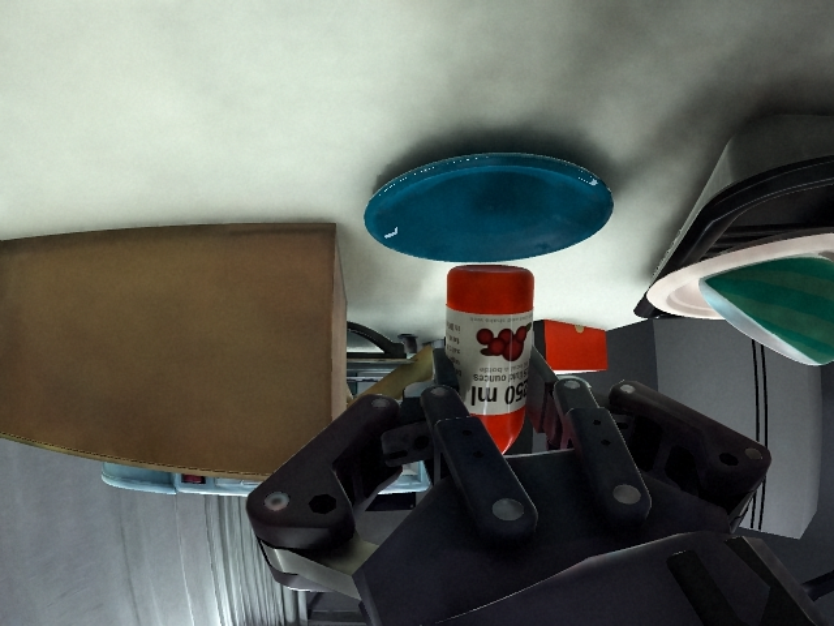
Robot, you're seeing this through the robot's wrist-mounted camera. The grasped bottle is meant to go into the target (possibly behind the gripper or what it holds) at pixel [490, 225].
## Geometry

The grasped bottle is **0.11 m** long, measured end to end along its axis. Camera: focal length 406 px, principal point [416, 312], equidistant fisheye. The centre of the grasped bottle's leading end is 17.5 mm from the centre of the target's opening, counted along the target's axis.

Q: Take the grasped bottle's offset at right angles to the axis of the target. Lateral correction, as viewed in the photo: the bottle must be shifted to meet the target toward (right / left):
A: Right
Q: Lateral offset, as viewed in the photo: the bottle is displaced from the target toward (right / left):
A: Left
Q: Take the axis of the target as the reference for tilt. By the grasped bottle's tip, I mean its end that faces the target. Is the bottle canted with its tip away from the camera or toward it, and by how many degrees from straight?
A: Tip toward the camera, 23°
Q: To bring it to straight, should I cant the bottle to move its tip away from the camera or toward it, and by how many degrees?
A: Tip away from the camera, 23°
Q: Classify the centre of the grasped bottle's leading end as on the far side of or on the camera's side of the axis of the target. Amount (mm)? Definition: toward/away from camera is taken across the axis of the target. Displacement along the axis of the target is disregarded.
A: 0 mm
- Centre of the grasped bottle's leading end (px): [490, 267]
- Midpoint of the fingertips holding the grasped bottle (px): [482, 367]
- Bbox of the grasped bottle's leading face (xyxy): [449, 263, 532, 272]
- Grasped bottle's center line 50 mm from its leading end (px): [486, 389]
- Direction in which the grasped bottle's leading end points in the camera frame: [0.00, -0.98, -0.22]
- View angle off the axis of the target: 67°
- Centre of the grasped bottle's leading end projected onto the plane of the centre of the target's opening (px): [487, 225]
